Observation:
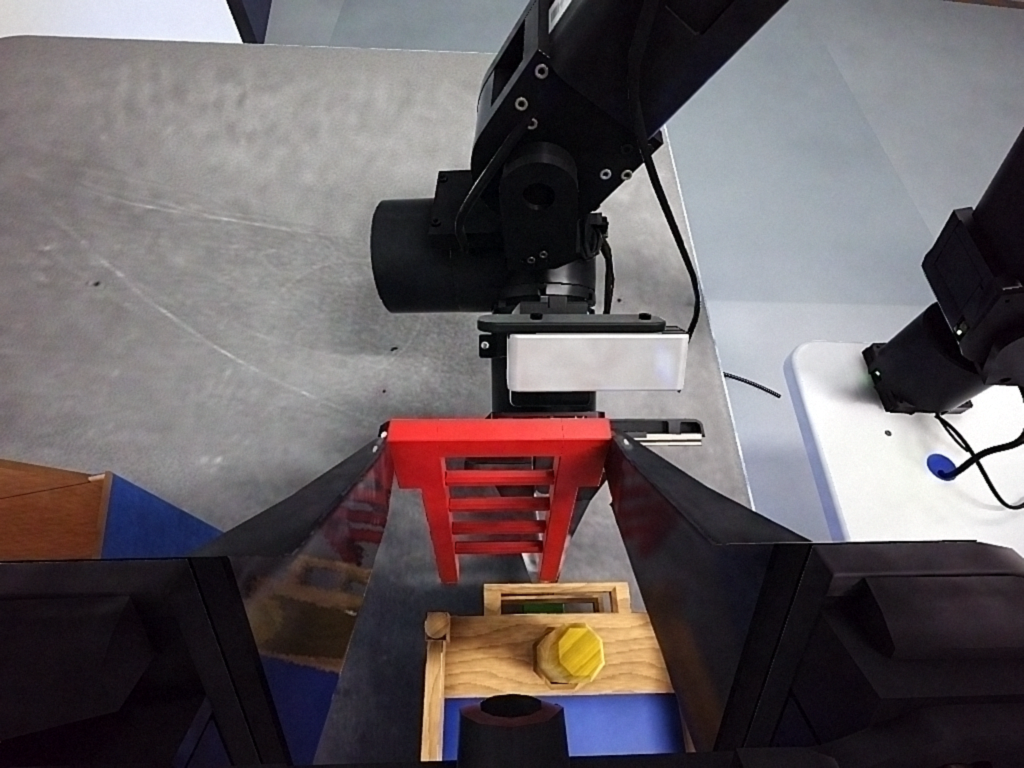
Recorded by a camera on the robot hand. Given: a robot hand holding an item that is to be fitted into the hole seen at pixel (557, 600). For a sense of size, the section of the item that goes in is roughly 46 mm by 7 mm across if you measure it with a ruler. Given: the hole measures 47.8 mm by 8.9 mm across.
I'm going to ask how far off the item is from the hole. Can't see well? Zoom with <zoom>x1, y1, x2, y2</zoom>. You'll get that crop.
<zoom>300, 310, 740, 750</zoom>
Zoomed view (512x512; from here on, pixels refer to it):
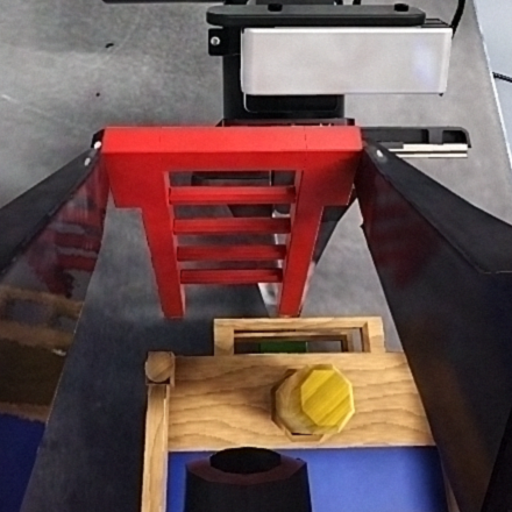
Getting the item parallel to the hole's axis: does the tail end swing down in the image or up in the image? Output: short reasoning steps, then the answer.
Leading end at (231, 311)
50 mm back along its center line: (231, 244)
If it were straight, that would be at (232, 281)
The difference has a component of 37.2 px up in the image
At about 3.59 px/mm, that's 37.2 / 3.59 = 10.4 mm
Its tail end leans asin(10.4 / 50) = 12° that way, so its leading end points down in the image
Final answer: Down
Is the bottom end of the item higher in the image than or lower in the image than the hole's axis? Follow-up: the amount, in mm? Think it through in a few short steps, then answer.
Leading end at (231, 311), hole at (299, 338)
Gap along the axis ≈ 10.9 mm
Pushed straight in, it lands at (230, 316)
Its miss has a component of 21.8 px up in the image
Scale that way ≈ 2.94 px/mm
Offset = 21.8 / 2.94 = 7.4 mm
Final answer: Higher, 7.4 mm
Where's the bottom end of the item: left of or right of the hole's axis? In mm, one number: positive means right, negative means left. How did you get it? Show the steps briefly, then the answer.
Leading end at (231, 311), hole at (299, 338)
Gap along the axis ≈ 10.9 mm
Pushed straight in, it lands at (230, 316)
Its miss has a component of 68.1 px left
Scale that way ≈ 2.74 px/mm
Offset = 68.1 / 2.74 = 24.9 mm
Final answer: -24.9
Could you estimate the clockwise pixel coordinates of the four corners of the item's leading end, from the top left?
(168, 305), (292, 303), (293, 316), (168, 319)
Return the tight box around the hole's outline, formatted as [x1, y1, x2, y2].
[229, 322, 367, 354]
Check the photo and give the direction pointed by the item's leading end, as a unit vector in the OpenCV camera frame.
[-0.02, 0.67, 0.74]
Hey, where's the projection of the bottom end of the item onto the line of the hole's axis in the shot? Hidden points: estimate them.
(302, 334)
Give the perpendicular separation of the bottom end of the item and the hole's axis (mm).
25.9 mm
